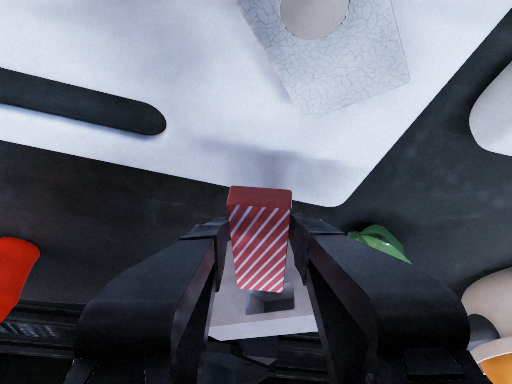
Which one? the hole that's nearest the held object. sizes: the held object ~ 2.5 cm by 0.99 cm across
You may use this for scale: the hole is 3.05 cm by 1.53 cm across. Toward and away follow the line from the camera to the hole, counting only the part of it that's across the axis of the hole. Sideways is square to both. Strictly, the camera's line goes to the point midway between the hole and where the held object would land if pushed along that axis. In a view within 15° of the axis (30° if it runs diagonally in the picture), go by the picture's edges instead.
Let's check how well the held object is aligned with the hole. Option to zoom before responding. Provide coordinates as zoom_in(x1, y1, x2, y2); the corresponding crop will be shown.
zoom_in(90, 140, 320, 370)
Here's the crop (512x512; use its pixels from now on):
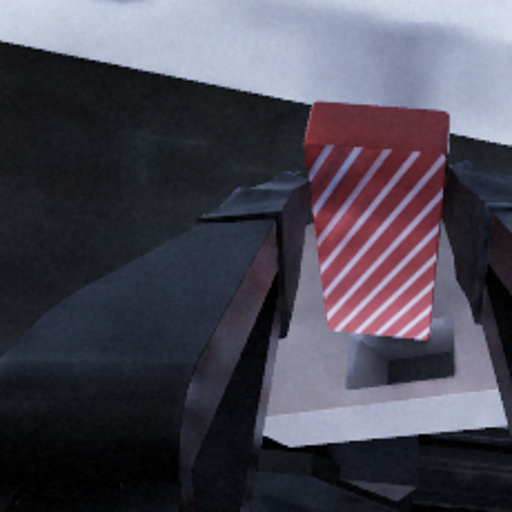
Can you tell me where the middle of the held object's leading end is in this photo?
(380, 317)
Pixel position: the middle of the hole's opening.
(399, 353)
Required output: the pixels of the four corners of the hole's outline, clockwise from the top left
(348, 332), (454, 315), (455, 376), (345, 390)
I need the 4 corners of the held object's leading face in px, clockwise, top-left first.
(333, 294), (431, 303), (428, 341), (327, 330)
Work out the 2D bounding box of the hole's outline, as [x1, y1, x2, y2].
[345, 315, 455, 390]
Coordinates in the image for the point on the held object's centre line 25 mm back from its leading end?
(379, 268)
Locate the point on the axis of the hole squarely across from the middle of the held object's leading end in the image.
(380, 339)
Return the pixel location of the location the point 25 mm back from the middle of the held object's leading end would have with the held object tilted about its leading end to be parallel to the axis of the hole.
(328, 277)
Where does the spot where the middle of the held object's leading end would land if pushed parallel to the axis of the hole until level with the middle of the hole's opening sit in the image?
(398, 331)
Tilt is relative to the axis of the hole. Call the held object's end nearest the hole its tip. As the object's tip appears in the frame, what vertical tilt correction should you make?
Tip tilted up
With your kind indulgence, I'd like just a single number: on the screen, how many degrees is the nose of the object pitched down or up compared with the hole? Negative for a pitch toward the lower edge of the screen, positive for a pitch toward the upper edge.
-19°
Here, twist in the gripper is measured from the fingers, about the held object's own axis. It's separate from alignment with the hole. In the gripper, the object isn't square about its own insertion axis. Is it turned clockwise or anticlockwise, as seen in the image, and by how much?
clockwise, 7°
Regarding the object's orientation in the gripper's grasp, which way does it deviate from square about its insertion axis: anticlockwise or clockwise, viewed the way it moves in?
Clockwise
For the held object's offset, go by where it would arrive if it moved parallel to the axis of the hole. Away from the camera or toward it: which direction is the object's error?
Away from the camera.
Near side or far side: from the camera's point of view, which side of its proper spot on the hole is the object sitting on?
Far side
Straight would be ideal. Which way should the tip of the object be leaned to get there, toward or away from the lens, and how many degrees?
Toward the lens, 20°
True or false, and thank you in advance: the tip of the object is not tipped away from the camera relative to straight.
False
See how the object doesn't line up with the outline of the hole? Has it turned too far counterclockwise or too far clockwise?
clockwise
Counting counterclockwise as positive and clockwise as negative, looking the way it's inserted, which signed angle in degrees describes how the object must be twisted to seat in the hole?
3°
